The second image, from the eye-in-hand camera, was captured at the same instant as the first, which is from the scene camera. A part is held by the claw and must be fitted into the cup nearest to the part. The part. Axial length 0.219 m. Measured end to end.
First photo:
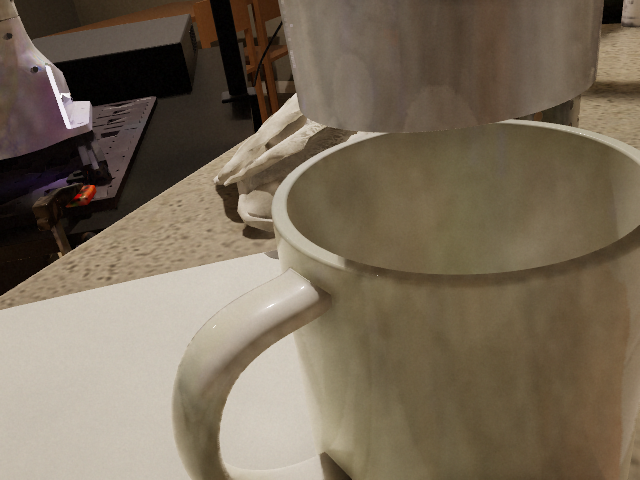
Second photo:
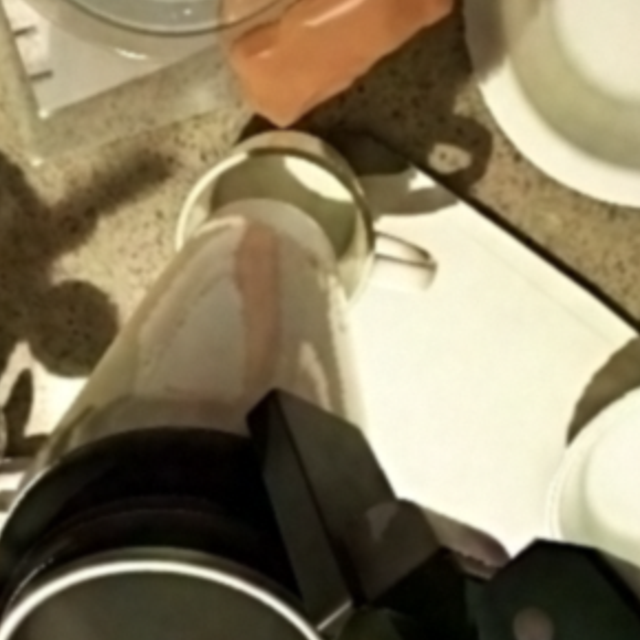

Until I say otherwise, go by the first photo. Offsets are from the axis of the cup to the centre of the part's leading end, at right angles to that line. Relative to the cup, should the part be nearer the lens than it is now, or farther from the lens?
Nearer
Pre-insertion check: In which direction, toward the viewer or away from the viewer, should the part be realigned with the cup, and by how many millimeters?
Toward the viewer, 8.6 mm
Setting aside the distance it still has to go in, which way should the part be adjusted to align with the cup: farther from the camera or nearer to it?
Nearer
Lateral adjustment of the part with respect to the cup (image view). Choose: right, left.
Right
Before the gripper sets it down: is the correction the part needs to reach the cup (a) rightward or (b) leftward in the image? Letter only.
a
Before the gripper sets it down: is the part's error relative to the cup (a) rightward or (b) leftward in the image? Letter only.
b
